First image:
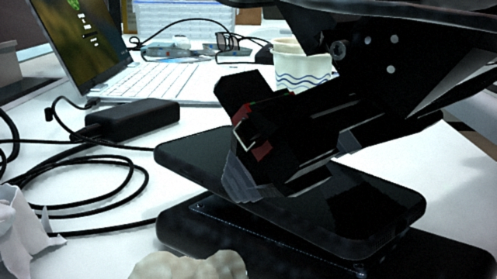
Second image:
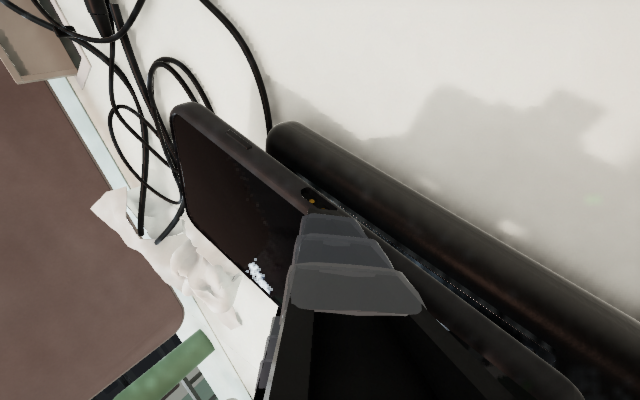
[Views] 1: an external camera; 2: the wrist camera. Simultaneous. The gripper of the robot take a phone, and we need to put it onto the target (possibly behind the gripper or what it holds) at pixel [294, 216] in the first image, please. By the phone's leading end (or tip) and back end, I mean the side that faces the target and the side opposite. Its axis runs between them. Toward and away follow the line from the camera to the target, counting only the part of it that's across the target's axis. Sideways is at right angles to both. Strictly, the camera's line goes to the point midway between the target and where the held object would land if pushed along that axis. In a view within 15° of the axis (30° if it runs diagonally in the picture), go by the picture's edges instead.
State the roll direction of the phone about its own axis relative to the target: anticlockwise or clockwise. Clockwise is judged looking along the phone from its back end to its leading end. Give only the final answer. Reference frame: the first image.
Clockwise
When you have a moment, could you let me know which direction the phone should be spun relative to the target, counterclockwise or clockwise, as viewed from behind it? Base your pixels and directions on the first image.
Counterclockwise
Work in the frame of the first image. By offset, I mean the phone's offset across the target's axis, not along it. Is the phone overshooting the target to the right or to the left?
left
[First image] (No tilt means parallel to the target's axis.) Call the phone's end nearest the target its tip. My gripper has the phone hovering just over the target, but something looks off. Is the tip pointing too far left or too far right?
Too far left.
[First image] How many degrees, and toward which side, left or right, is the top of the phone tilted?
2 degrees, right
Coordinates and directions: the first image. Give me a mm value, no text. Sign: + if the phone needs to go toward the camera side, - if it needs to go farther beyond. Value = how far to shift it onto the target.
16.3
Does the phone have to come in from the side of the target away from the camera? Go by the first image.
Yes
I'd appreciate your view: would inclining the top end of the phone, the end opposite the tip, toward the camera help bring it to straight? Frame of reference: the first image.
No
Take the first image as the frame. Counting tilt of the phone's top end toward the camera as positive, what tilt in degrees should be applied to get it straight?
-3°
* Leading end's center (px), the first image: [277, 185]
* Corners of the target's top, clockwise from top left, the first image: [185, 207], [248, 176], [412, 226], [365, 276]
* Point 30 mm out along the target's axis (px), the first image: [297, 170]
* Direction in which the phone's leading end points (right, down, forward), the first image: [-0.05, 0.93, 0.35]
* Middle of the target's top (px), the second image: [364, 282]
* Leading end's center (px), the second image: [318, 265]
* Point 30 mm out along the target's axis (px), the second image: [324, 332]
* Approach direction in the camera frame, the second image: [0.63, -0.44, 0.63]
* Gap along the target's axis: 13.2 mm
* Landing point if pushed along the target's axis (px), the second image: [336, 248]
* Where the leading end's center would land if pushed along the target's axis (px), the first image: [276, 204]
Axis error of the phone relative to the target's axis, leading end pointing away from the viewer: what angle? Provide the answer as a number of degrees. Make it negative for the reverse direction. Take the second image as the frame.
0
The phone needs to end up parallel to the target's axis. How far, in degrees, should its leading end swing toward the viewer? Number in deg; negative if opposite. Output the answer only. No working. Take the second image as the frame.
0
